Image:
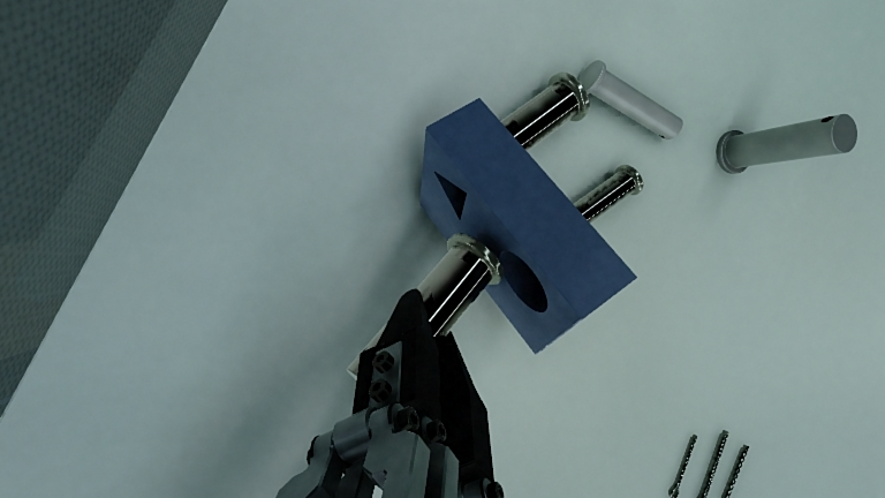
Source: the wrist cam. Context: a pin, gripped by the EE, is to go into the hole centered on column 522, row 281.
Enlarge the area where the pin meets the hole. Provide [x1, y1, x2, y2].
[350, 130, 590, 370]
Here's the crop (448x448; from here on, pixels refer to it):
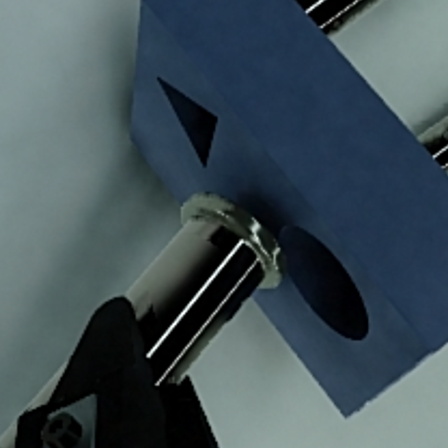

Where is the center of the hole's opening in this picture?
[321, 283]

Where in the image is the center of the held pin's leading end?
[239, 234]

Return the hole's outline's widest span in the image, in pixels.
137

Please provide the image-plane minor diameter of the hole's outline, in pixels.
50

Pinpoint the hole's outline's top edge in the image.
[283, 227]

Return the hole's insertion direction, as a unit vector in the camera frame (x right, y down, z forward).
[0.81, -0.52, 0.28]

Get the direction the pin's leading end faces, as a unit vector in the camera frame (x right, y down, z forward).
[0.62, -0.70, 0.36]

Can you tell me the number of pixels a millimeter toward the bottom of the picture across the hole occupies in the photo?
5.0

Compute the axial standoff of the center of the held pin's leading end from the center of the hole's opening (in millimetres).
5.6

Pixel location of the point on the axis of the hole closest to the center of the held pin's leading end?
[300, 298]

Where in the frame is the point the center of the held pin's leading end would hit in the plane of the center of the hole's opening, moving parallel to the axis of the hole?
[260, 220]

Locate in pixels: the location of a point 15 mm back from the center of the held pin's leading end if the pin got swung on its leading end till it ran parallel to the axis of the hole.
[181, 272]

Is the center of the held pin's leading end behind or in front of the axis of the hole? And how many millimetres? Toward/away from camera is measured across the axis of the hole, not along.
8.4 mm behind

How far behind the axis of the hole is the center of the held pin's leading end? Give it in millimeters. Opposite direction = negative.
8.4

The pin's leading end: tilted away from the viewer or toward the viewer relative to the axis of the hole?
away

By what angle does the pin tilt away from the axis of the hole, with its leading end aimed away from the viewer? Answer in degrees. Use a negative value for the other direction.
3.7

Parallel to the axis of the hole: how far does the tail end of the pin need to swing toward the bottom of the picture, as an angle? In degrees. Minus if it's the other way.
-15.5

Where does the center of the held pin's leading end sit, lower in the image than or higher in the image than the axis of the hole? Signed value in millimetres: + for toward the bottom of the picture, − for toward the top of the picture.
-17.7

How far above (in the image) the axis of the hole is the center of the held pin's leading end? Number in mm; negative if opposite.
17.7
